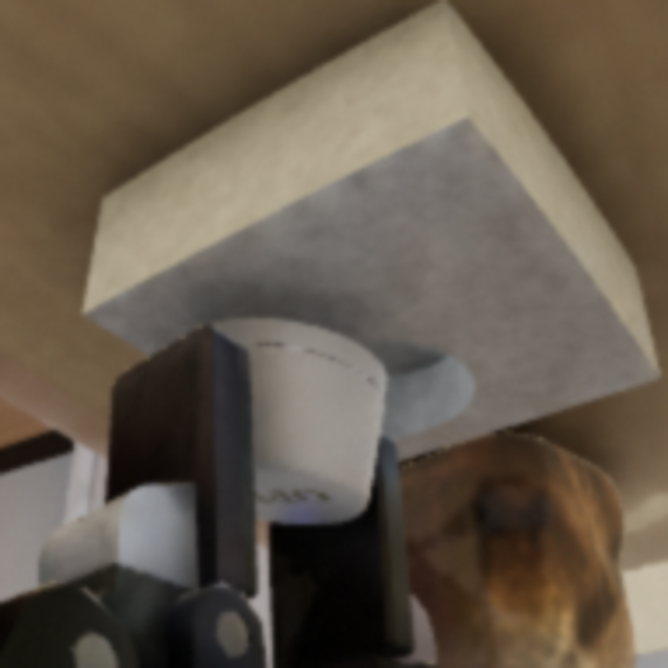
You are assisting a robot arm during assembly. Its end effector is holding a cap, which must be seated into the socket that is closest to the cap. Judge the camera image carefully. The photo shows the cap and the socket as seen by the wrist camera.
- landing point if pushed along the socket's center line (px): (285, 350)
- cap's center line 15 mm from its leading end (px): (270, 457)
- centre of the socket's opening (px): (379, 393)
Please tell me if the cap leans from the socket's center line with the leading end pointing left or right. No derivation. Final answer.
right
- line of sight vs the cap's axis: 65 degrees
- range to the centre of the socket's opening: 15.3 cm
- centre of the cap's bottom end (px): (285, 366)
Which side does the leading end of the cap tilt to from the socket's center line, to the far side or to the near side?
near side
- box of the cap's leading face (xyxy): [185, 316, 386, 407]
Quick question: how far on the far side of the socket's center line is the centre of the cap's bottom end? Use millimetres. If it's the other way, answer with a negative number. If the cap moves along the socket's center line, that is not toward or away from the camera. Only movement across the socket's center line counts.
-13.5
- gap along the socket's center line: 2.9 mm
